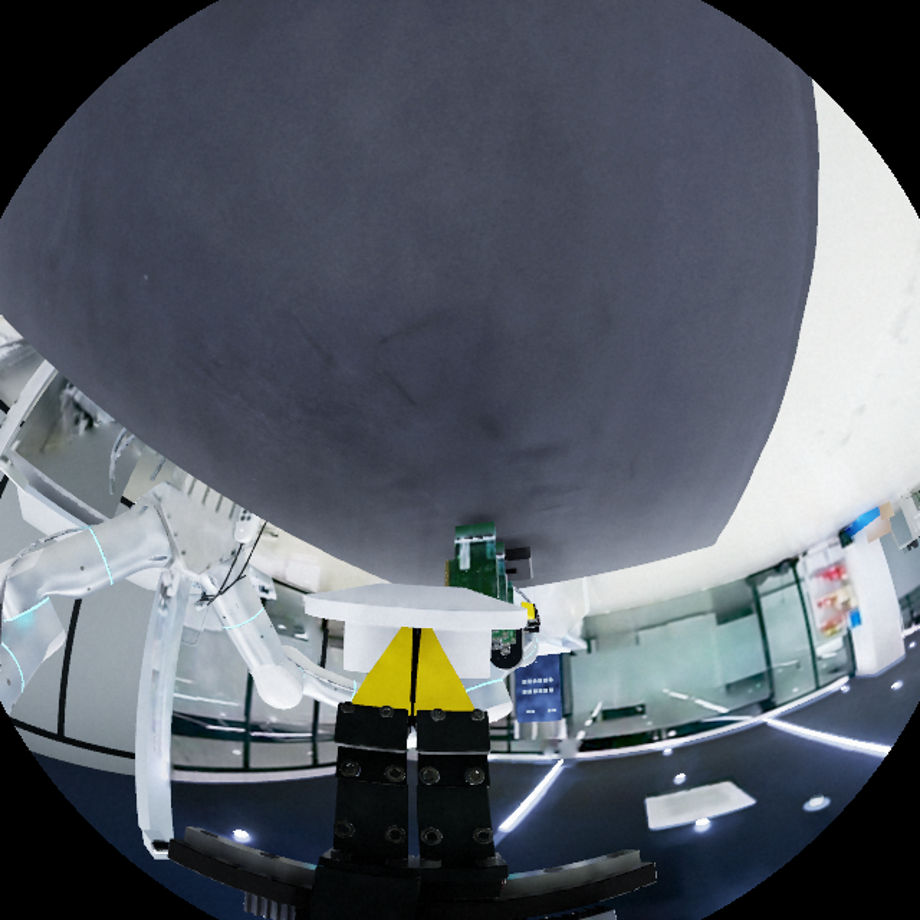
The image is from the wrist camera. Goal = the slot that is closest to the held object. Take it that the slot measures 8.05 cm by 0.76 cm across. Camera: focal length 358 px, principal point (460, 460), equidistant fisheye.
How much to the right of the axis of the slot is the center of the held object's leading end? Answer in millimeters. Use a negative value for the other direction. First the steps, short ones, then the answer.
Leading end at (422, 589), slot at (490, 573)
Gap along the axis ≈ 212.9 mm
Pushed straight in, it lands at (471, 573)
Its miss has a component of 18.5 px to the left
Scale that way ≈ 0.65 px/mm
Offset = 18.5 / 0.65 = 28.5 mm
=> -28.5
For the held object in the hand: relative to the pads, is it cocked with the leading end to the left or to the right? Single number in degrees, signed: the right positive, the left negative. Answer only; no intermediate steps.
0
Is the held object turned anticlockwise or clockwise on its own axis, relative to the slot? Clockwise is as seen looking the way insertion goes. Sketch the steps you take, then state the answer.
Across its leading end, its midline runs from (386, 586) to (459, 590)
Matched to the slot, that would run from (386, 591) to (458, 586)
So it's rolled about 7° clockwise
=> clockwise
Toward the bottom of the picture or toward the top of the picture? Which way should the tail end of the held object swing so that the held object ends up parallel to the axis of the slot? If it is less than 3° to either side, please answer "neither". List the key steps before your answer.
Leading end at (422, 589)
50 mm back along its center line: (421, 591)
If it were straight, that would be at (401, 595)
The difference has a component of 4.4 px toward the top of the picture
At about 1.19 px/mm, that's 4.4 / 1.19 = 3.7 mm
Its tail end leans asin(3.7 / 50) = 4° that way, so its leading end points toward the bottom of the picture
=> down
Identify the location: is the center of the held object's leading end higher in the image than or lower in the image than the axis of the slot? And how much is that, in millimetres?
lower, 0.9 mm
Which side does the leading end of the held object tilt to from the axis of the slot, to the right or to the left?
left
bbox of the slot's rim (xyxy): [463, 568, 516, 577]
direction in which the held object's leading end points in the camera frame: [-0.09, 0.31, 0.95]
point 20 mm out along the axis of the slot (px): (487, 574)
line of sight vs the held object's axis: 3°
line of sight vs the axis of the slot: 11°
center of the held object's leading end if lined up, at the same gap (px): (451, 589)
